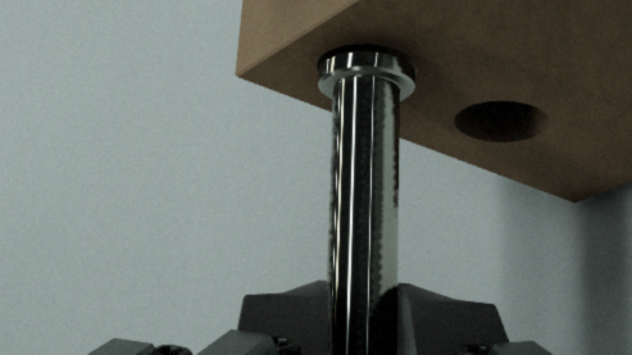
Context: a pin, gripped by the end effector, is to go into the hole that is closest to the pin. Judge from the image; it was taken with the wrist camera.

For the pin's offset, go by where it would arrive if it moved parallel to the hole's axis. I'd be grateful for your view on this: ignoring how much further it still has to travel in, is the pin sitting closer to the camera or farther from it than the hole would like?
closer
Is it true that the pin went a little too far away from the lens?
No
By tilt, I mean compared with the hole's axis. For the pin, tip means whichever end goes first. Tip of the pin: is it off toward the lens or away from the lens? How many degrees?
Toward the lens, 4°
